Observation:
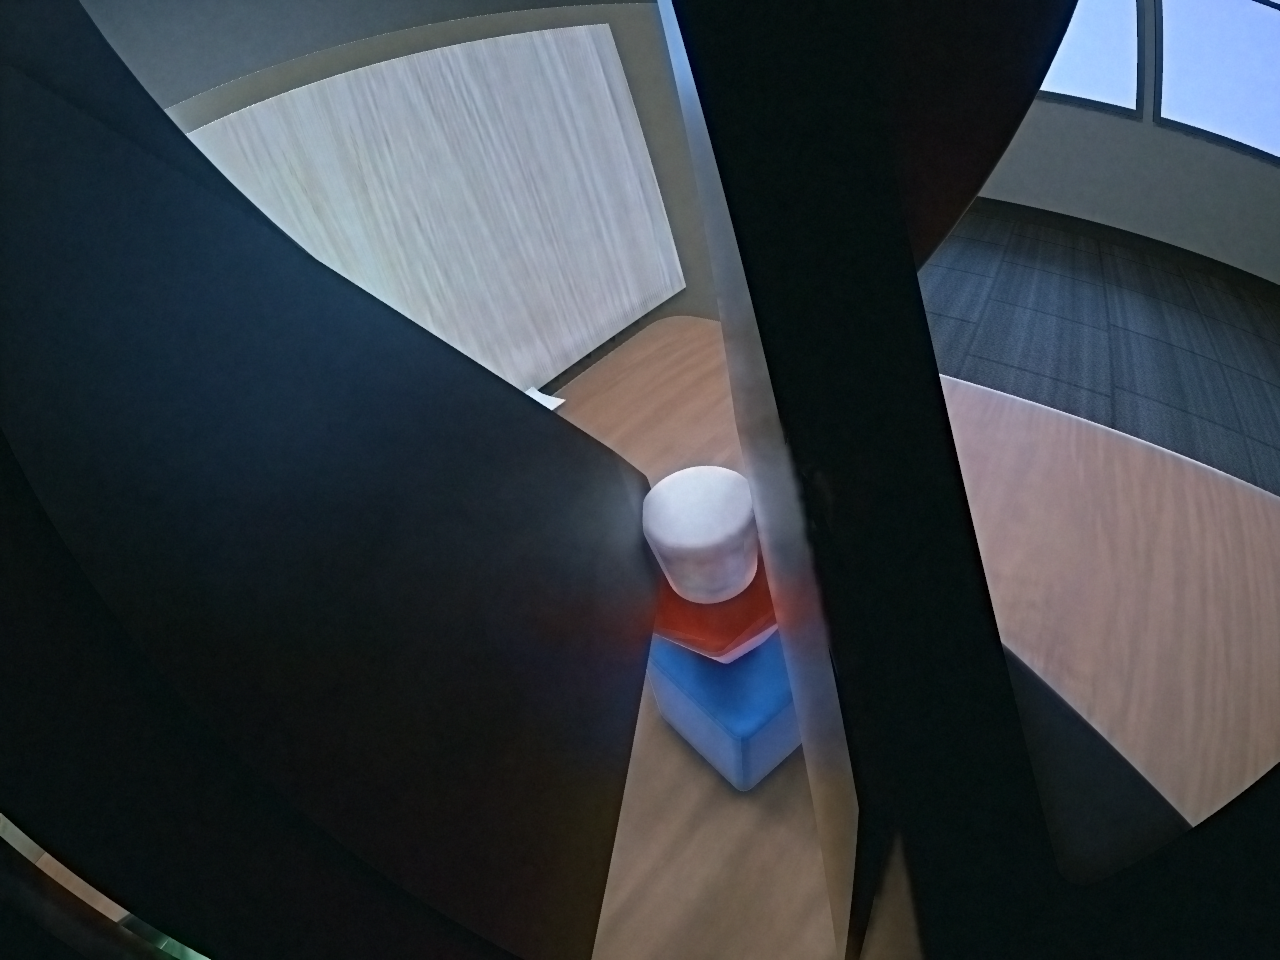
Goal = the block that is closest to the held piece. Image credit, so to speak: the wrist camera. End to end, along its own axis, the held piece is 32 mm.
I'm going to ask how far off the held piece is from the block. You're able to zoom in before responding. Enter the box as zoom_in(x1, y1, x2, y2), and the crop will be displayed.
zoom_in(360, 390, 880, 910)
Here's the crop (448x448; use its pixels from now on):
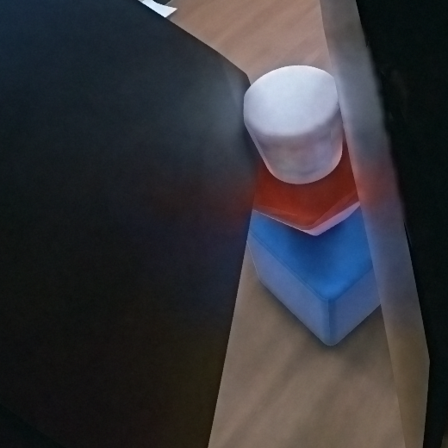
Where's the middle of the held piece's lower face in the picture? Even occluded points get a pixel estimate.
x=315, y=205
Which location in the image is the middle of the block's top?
x=334, y=212
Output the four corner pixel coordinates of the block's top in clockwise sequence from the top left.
x=236, y=216, x=336, y=138, x=431, y=205, x=328, y=304
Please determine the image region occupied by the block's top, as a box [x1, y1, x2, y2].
[236, 138, 431, 304]
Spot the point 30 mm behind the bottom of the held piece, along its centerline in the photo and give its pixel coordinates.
x=292, y=106
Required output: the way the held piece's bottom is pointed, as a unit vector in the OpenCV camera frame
[0.24, 0.73, 0.63]
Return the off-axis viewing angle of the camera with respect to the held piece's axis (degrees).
34°
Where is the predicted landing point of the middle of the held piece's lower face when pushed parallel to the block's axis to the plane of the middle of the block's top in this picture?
x=315, y=208
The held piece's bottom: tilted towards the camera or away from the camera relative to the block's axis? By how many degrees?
0°
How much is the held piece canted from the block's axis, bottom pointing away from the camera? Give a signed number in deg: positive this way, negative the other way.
0
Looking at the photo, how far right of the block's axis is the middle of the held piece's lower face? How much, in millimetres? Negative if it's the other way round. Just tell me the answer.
-4
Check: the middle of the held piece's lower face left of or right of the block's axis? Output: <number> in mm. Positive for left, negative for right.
4
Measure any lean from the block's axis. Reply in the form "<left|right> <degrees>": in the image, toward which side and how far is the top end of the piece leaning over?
left 4
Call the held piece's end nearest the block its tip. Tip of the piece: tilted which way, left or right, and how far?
4° to the right
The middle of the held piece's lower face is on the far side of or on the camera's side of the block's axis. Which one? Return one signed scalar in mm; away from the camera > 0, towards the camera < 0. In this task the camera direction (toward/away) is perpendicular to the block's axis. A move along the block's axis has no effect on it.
2
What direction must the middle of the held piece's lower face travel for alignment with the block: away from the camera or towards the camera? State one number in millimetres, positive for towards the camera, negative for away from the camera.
2
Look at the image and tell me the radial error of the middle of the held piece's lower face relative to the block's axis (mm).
4 mm
